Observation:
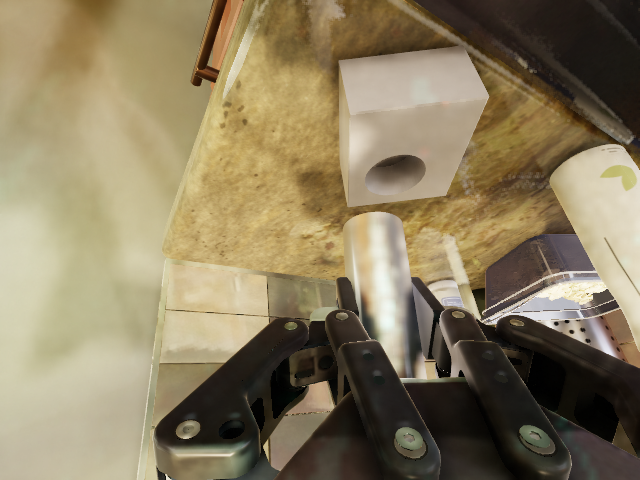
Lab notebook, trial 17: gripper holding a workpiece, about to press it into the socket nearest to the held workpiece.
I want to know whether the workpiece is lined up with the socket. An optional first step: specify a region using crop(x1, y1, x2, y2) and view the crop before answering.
crop(270, 60, 540, 330)
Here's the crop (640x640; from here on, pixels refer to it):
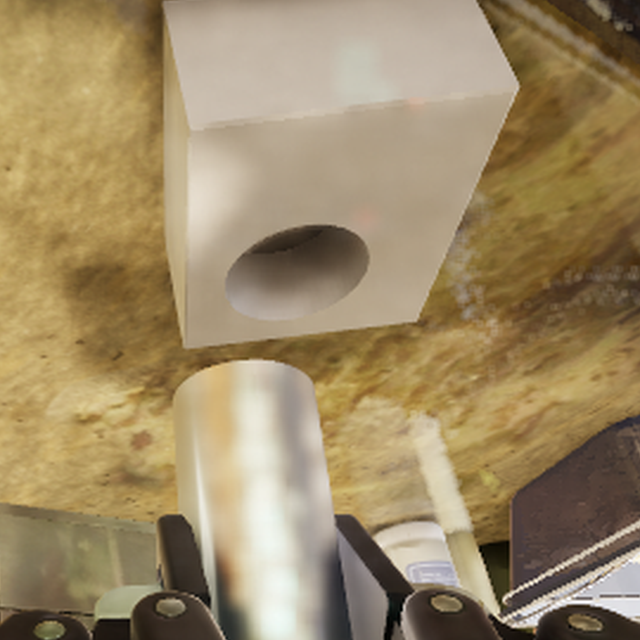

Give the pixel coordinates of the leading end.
(242, 396)

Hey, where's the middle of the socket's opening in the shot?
(296, 276)

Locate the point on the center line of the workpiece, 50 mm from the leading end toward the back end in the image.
(265, 619)

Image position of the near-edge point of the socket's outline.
(288, 229)

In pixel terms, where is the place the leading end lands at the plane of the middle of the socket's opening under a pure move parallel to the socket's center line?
(217, 275)

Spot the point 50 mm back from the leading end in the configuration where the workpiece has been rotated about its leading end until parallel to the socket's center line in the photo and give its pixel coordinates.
(288, 617)

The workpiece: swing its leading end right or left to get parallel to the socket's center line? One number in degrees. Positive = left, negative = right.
5

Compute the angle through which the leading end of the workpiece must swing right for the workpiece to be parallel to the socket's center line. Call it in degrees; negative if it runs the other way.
-5

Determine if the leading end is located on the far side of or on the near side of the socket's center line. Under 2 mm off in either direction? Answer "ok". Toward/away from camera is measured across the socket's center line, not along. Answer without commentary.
near side

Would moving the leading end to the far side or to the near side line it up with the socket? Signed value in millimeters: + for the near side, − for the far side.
-8.6

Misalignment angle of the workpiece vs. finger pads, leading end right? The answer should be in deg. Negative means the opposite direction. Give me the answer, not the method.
0
